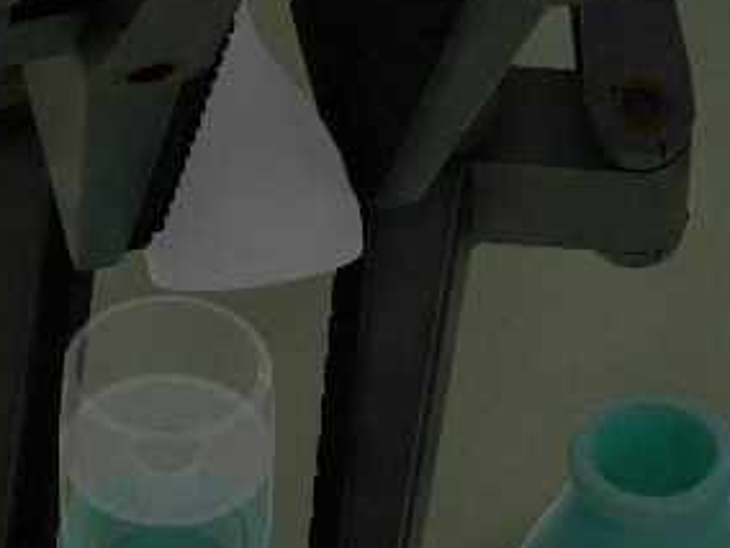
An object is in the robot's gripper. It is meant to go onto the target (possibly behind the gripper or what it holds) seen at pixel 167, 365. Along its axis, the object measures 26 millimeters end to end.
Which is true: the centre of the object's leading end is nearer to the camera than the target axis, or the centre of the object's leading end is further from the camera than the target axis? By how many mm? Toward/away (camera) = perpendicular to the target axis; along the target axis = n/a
3.4 mm further
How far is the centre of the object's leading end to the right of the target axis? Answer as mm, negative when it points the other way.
8.2
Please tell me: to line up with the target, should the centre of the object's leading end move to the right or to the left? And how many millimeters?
8.2 mm left
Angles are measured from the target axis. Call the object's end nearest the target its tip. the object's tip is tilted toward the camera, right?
yes
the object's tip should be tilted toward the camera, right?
no
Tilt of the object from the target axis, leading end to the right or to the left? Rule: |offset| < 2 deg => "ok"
Right
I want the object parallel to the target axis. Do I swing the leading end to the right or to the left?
Left
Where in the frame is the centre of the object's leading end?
(257, 265)
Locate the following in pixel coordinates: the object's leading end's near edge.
(248, 288)
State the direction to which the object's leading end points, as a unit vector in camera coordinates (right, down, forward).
[0.14, 0.97, 0.21]
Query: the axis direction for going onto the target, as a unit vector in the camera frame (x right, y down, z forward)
[0.01, 0.71, 0.71]
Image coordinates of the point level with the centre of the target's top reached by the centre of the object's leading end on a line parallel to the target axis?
(256, 339)
